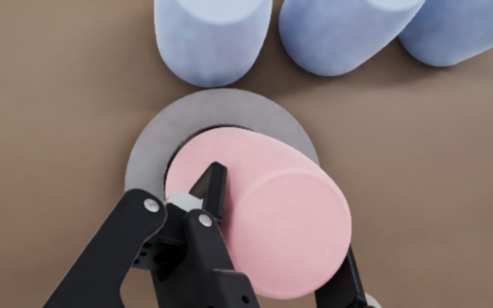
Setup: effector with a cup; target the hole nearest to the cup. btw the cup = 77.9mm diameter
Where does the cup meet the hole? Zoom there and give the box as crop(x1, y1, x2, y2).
crop(130, 88, 350, 308)
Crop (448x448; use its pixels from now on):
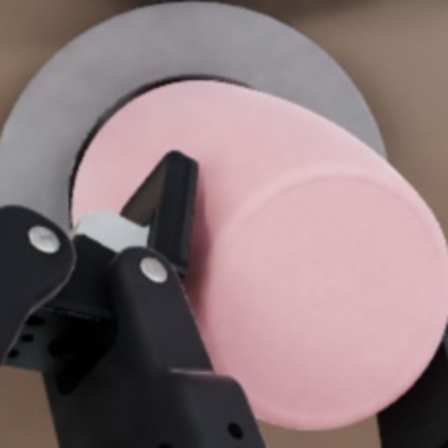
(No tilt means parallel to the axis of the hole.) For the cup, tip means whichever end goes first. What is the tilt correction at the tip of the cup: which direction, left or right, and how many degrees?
Right, 9°
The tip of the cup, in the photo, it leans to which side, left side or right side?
left
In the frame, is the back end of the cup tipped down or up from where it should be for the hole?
down
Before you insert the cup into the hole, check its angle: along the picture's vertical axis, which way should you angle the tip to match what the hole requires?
Down
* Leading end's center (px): (199, 205)
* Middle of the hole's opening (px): (197, 201)
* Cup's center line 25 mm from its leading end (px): (221, 221)
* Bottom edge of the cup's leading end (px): (195, 328)
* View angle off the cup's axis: 17°
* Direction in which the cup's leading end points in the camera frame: [-0.29, -0.09, 0.95]
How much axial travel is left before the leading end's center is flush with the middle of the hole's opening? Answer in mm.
Hard to tell when looking along the axis: probably 0 to 25 mm. A side view would settle it.
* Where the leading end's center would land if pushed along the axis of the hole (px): (195, 203)
